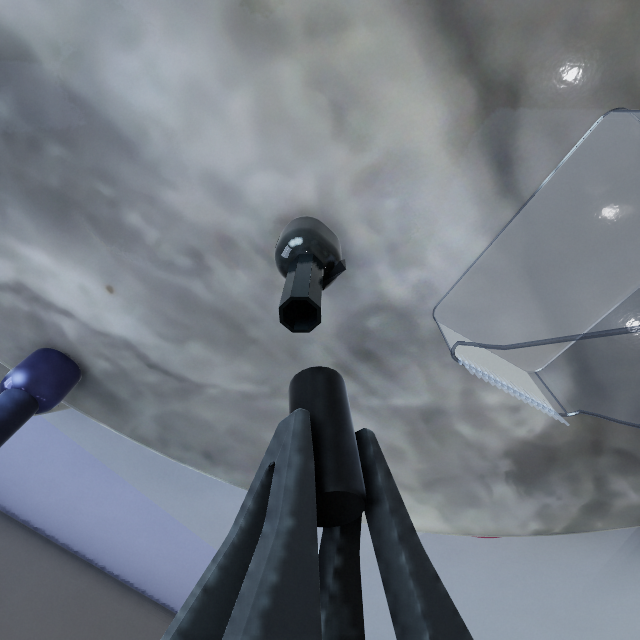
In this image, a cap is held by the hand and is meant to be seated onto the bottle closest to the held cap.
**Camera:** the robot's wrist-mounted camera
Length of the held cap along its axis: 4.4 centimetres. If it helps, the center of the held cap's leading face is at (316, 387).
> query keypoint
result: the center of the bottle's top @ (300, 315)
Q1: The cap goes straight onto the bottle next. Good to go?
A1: No. Swing the cap's back end 7.2° left, pivoting on its leading end. Shift the cap 0.008 m left and 0.022 m closer to the camera. Then push it straight on.
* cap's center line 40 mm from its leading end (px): (330, 495)
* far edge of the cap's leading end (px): (314, 408)
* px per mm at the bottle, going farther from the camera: 2.4
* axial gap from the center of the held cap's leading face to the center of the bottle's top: 0.012 m
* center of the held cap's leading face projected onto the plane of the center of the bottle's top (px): (318, 366)
